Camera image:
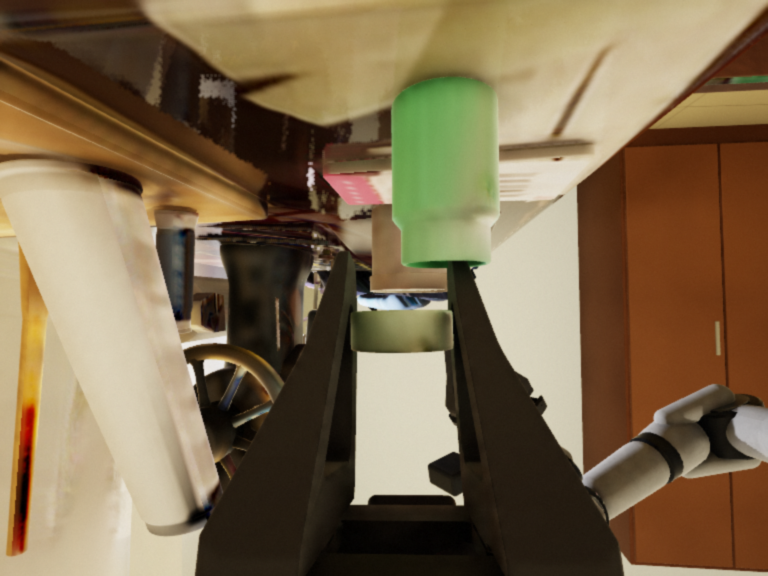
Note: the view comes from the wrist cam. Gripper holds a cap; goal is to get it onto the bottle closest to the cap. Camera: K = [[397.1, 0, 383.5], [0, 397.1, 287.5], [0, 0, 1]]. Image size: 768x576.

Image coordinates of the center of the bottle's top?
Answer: (445, 264)
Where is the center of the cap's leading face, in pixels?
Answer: (401, 311)
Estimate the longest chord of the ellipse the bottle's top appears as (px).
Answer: 90 px
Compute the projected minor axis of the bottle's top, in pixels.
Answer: 8 px
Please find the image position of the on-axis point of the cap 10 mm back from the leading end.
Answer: (401, 345)
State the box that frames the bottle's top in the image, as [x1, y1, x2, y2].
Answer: [401, 259, 491, 268]
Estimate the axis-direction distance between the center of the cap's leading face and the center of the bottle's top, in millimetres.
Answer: 13.1 mm
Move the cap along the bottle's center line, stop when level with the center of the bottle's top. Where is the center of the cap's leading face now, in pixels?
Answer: (400, 266)
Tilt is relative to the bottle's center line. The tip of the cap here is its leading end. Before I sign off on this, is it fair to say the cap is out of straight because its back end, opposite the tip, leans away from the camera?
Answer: No
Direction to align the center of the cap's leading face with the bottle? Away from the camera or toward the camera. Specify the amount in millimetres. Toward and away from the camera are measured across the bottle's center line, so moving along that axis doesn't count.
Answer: Can't tell exactly from this view: somewhere between 5.0 mm toward and 6.0 mm away. I'd look again from closer, or from another side.
